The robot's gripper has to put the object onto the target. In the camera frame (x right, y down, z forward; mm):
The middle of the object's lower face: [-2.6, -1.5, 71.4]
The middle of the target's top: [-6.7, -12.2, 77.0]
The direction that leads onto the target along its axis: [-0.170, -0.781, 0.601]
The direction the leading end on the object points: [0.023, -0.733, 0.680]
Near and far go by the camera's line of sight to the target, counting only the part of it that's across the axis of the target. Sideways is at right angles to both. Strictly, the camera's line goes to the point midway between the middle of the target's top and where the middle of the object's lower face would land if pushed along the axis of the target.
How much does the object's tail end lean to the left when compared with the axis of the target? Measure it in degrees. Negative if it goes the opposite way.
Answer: 11

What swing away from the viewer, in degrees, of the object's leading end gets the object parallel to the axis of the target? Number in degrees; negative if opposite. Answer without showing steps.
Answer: -6

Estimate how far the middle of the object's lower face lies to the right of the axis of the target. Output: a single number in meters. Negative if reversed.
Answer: 0.0018

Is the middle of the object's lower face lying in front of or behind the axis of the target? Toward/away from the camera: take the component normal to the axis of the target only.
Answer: behind
